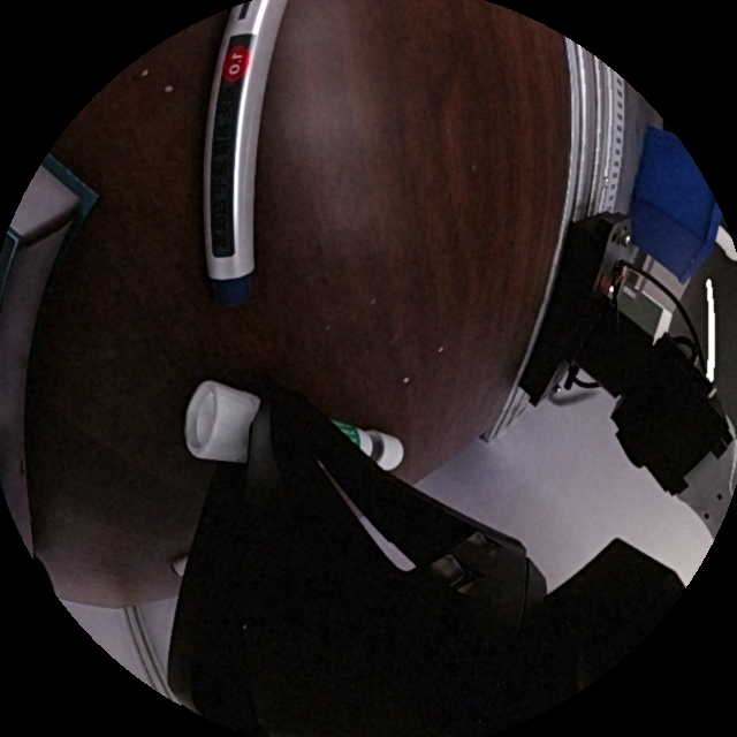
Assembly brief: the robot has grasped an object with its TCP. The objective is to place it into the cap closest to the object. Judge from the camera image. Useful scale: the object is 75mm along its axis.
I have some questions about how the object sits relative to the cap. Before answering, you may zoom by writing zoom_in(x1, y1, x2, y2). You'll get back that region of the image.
zoom_in(310, 390, 430, 510)
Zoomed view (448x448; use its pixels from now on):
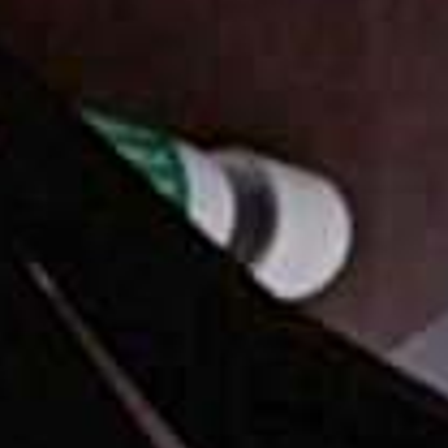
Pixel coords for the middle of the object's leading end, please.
[182, 211]
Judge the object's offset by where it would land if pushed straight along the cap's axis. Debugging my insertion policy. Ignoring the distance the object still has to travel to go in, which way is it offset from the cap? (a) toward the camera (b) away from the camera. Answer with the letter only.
a
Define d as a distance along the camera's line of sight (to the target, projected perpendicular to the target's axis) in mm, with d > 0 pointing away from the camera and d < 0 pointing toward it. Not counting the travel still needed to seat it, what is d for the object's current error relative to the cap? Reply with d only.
-2.5
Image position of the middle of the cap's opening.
[214, 218]
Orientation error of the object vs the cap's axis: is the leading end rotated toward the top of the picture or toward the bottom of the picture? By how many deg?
up, 3°
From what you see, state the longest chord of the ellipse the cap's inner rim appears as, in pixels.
126 px
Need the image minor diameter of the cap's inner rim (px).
107 px
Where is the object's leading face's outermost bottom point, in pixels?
[170, 271]
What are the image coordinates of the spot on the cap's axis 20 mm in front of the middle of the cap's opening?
[121, 198]
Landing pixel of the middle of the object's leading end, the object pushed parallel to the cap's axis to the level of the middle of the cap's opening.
[230, 221]
